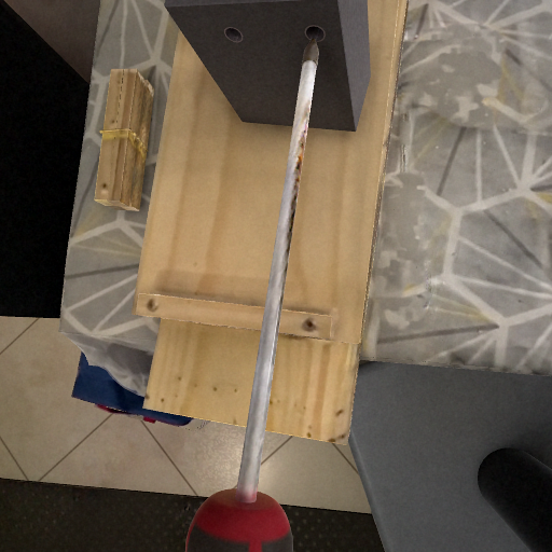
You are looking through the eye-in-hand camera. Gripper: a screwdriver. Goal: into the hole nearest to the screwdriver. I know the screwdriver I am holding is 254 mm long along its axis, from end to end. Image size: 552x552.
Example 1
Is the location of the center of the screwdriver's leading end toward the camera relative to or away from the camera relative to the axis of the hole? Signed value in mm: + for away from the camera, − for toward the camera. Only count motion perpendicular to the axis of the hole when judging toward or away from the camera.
-3.6

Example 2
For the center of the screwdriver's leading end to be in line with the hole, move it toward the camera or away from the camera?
away

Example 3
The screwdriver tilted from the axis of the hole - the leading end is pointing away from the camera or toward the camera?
away

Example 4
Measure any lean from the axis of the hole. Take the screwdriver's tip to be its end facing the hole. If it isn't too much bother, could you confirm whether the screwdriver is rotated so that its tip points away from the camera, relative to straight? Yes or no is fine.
Yes

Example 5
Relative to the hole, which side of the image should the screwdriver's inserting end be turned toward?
Right
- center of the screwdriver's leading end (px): [313, 40]
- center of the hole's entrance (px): [315, 33]
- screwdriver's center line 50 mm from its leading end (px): [300, 155]
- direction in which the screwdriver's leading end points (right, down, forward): [0.12, -0.95, 0.30]
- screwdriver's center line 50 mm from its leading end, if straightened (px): [276, 170]
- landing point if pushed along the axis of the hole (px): [317, 25]
